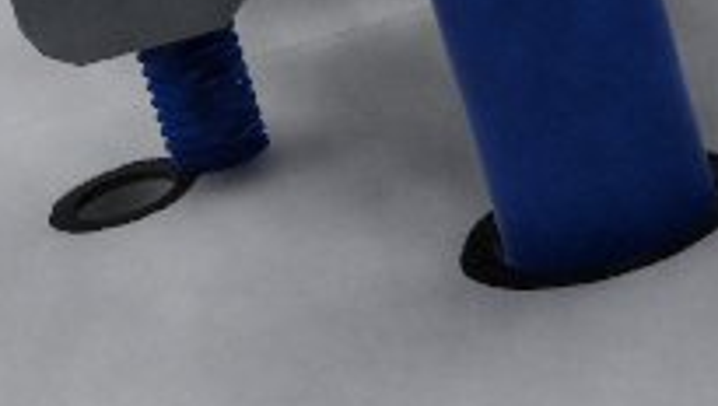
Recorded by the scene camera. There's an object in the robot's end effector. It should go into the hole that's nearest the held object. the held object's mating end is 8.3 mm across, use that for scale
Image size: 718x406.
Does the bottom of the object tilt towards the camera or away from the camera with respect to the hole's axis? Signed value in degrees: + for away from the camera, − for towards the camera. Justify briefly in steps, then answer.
If it were straight, the object would be seen about 70° from end-on
It's seen about 71° from end-on
Its back end leans 71 - 70 = 1° away from the camera, so its bottom points towards the camera
Answer: -1
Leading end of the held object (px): [220, 154]
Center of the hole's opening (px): [123, 194]
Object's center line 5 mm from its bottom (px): [202, 97]
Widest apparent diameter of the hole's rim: 109 px
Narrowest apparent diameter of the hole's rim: 38 px
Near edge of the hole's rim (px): [129, 213]
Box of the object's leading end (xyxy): [171, 132, 269, 176]
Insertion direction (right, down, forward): [0.29, 0.86, 0.41]
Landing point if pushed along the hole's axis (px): [224, 166]
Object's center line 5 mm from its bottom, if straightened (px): [201, 98]
